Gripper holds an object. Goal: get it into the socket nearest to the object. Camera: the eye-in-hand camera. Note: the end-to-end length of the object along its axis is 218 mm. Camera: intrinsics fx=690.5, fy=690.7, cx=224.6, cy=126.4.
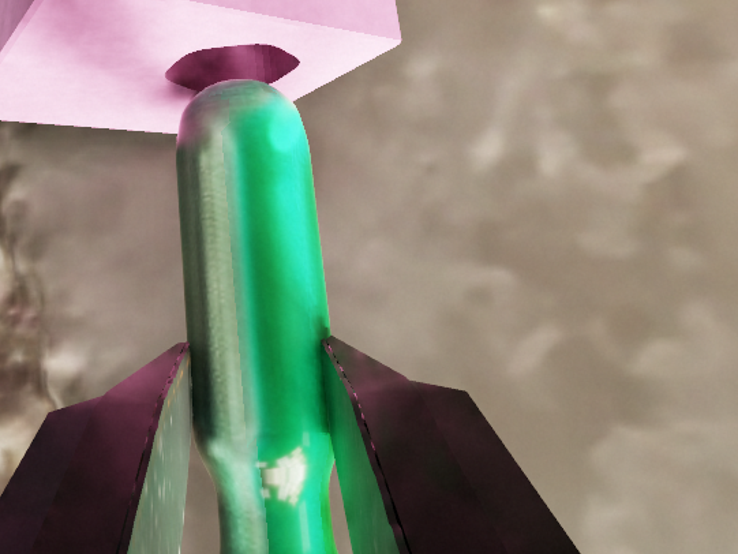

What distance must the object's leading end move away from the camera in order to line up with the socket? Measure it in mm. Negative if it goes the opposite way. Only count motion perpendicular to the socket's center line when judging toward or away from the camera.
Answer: -2.1
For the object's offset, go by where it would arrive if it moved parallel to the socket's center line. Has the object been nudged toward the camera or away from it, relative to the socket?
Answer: Away from it
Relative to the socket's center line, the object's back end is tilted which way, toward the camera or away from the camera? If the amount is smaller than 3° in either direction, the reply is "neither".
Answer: neither
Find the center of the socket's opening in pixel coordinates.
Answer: [232, 69]
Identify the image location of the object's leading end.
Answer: [235, 83]
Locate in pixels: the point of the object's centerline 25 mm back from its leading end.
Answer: [248, 235]
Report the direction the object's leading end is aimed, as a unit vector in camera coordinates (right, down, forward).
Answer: [-0.08, -0.96, 0.27]
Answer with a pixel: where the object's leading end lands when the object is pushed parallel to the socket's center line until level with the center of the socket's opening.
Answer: [234, 74]
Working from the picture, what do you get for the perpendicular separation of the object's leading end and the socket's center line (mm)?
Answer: 2.1 mm
